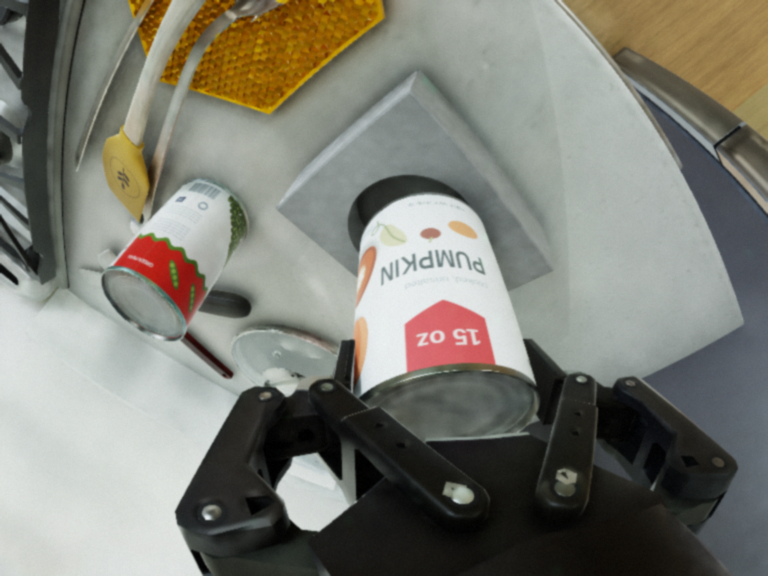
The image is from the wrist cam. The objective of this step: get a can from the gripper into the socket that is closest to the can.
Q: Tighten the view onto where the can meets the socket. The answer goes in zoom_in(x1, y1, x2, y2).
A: zoom_in(220, 40, 630, 450)
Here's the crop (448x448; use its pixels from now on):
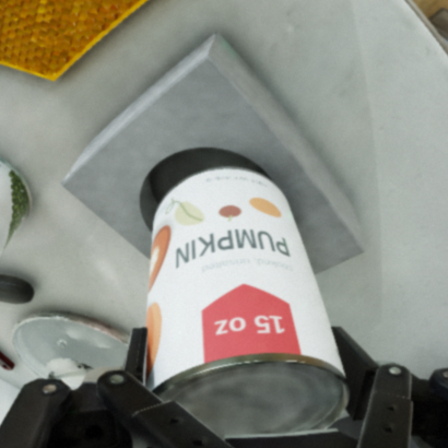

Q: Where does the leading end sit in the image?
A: [222, 226]

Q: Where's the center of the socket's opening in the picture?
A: [208, 210]

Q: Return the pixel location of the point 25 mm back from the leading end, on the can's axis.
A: [226, 256]

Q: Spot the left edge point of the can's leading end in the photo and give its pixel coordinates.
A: [152, 221]

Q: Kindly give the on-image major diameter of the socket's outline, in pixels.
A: 141 px

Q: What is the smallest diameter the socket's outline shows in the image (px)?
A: 113 px

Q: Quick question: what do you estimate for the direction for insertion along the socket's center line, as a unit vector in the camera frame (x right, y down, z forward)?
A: [0.17, -0.71, 0.69]

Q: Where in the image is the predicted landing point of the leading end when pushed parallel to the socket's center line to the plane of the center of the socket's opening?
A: [224, 214]

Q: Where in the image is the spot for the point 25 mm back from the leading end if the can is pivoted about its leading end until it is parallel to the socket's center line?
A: [217, 258]

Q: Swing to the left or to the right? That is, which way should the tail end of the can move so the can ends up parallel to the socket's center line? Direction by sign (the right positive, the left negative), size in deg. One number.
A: -9.8

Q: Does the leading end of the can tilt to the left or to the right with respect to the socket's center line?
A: left

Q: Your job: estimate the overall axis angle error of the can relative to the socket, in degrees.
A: 10.6°
